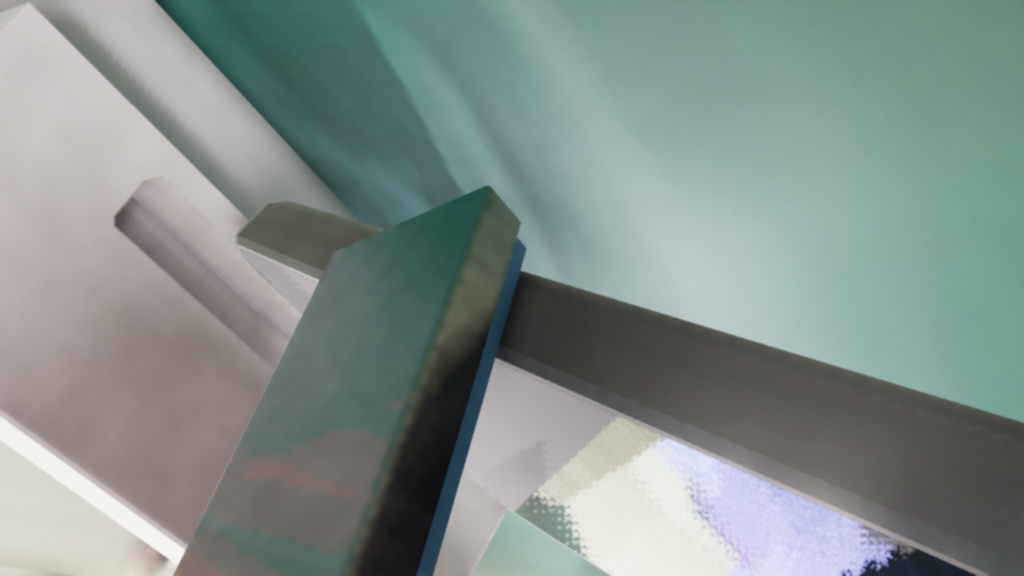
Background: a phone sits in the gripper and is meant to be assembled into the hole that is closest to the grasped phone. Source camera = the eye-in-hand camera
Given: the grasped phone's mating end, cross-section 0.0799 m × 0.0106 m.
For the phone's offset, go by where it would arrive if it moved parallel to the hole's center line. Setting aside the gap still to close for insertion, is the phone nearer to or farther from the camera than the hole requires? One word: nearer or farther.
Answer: farther
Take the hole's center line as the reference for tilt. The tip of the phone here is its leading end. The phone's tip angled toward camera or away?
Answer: away
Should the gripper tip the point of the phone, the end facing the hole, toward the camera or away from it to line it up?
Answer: Toward the camera
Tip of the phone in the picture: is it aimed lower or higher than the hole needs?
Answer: higher
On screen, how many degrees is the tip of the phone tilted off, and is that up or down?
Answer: 10°, up
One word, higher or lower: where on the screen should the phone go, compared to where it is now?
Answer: higher
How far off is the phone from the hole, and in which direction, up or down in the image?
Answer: 1.1 mm down
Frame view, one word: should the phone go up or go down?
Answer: up
